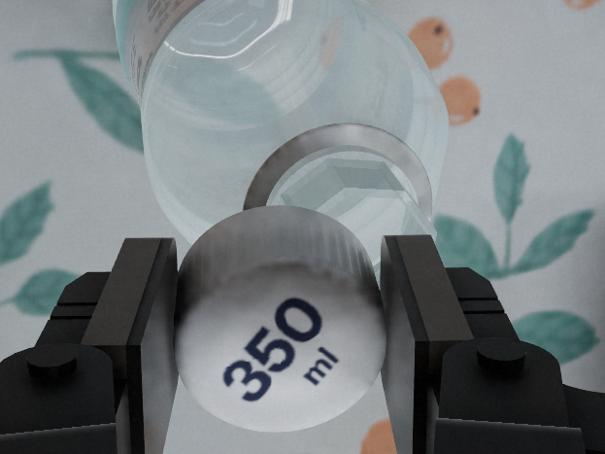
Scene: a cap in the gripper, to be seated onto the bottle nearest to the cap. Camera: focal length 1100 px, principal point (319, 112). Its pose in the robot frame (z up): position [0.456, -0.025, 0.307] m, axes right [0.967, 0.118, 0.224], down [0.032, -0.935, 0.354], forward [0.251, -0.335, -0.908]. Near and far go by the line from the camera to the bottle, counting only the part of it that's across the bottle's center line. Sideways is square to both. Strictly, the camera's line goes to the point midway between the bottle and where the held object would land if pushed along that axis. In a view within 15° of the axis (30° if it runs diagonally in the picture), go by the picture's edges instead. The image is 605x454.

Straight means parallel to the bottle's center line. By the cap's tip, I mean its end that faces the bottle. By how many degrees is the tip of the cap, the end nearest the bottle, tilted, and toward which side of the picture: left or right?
8° to the right
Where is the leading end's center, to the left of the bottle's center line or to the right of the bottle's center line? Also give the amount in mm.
Left, 13.9 mm
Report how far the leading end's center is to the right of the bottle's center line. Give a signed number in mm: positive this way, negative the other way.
-13.9
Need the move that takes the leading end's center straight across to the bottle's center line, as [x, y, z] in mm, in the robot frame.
[13.9, 3.5, 0.0]
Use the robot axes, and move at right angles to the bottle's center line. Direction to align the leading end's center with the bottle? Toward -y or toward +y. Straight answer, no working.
+y
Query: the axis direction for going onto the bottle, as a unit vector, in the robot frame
[0.00, 0.00, -1.00]
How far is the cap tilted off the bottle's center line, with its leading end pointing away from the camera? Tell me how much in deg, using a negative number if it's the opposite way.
-1
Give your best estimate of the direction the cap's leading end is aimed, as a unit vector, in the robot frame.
[0.12, 0.09, -0.99]
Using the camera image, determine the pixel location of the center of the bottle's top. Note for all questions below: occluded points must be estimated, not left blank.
(361, 256)
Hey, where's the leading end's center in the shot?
(275, 291)
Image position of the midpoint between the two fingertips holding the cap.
(279, 318)
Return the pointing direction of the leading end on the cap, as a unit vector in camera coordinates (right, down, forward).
[-0.10, -0.43, 0.90]
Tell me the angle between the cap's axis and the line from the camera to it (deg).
35°
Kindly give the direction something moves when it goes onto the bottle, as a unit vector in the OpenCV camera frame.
[-0.22, -0.35, 0.91]
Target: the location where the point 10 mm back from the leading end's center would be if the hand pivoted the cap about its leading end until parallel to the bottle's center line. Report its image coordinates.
(289, 327)
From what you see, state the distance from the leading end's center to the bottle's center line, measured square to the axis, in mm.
14.3 mm
